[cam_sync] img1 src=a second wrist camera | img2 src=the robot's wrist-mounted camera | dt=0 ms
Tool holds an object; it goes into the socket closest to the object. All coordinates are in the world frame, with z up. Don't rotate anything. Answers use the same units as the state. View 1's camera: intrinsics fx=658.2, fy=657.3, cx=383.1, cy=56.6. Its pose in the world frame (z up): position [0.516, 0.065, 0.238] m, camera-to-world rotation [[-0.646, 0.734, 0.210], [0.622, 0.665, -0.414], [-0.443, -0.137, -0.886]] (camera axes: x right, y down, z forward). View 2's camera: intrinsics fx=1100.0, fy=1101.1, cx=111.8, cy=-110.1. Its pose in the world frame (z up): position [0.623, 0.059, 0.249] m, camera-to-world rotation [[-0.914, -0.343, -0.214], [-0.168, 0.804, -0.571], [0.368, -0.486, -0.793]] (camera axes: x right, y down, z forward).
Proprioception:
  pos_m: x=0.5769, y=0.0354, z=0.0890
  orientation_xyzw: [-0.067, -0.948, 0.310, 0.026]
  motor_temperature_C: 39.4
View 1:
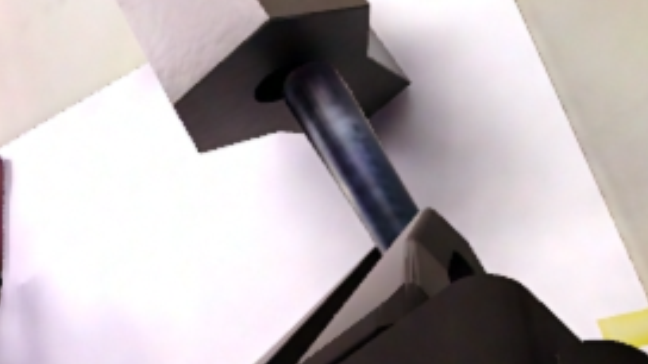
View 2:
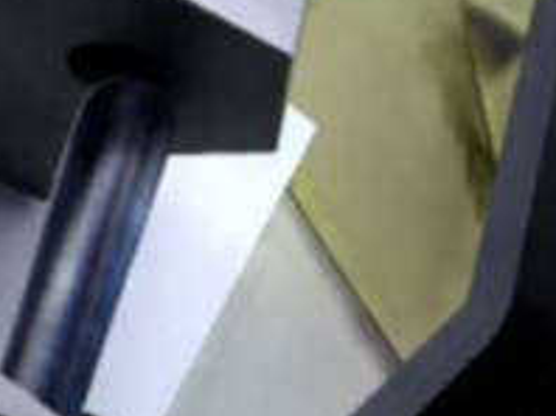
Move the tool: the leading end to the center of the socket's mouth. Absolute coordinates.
x=0.5817, y=0.0335, z=0.0920
